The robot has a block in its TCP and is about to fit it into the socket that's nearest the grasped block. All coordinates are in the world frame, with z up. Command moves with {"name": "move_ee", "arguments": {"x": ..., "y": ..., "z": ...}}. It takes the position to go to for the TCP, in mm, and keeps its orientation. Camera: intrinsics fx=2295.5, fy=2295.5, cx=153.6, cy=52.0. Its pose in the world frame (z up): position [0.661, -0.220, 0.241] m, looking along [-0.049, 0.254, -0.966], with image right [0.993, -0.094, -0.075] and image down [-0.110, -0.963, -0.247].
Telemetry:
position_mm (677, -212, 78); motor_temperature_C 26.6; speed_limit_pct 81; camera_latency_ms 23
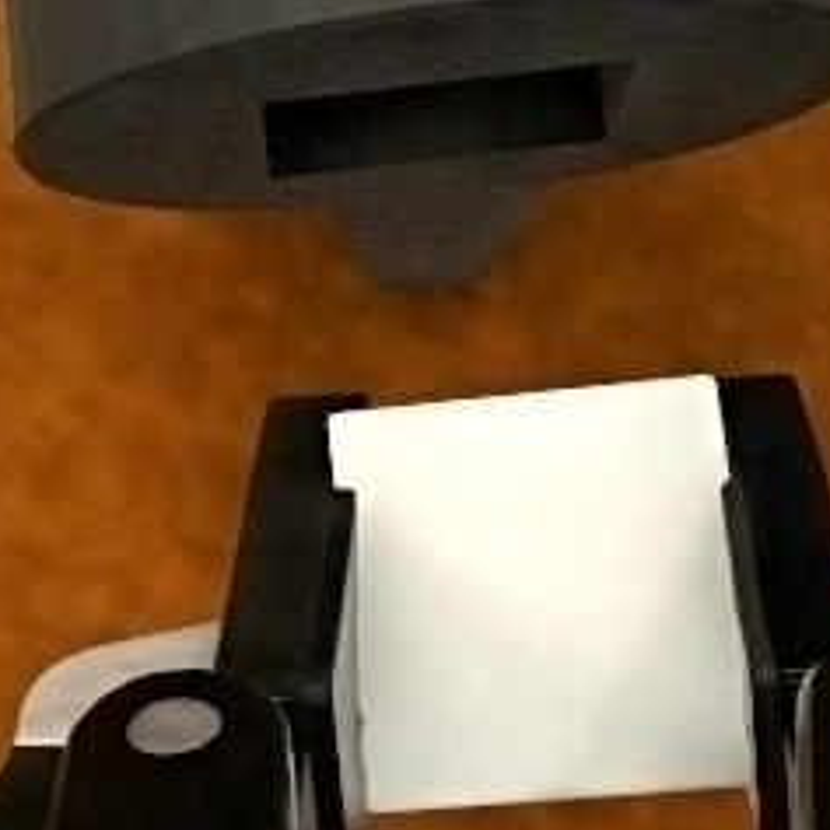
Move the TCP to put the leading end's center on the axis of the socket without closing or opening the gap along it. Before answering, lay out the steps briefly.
Now at (677, -212, 78)
Move by (-4, 0, 2)
x: 677 - 4 = 673
y: -212 + 0 = -212
z: 78 + 2 = 80
So: {"name": "move_ee", "arguments": {"x": 673, "y": -212, "z": 80}}
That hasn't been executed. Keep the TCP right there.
{"name": "move_ee", "arguments": {"x": 677, "y": -212, "z": 78}}
